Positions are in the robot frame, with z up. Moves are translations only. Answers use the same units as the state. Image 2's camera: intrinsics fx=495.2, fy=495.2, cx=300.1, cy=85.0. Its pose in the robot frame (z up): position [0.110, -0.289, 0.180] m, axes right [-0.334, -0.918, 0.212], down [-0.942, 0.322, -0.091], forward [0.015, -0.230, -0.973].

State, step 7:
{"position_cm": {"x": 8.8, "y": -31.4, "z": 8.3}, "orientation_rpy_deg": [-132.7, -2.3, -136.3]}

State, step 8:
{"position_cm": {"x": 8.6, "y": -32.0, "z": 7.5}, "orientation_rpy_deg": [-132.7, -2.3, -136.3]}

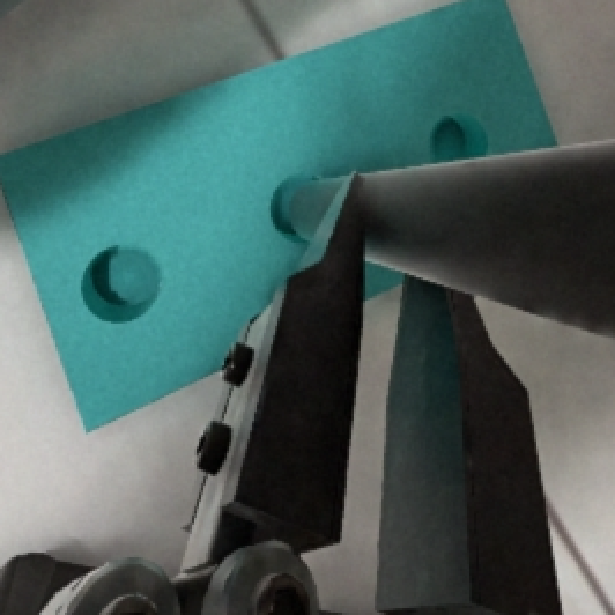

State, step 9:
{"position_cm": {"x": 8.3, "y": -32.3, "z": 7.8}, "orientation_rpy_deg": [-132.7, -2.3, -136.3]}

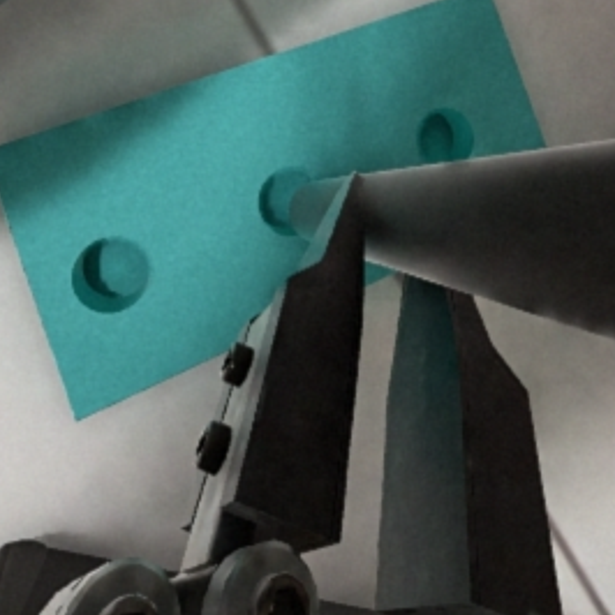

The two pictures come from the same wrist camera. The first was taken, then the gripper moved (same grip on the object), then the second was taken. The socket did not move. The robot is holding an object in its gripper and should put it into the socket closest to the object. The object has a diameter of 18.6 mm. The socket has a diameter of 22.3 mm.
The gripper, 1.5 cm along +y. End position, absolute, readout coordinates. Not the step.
{"x": 8.3, "y": -30.8, "z": 7.8}
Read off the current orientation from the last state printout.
[-132.7, -2.3, -136.3]
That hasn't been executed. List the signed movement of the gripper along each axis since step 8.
{"x": -0.3, "y": -0.3, "z": 0.3}
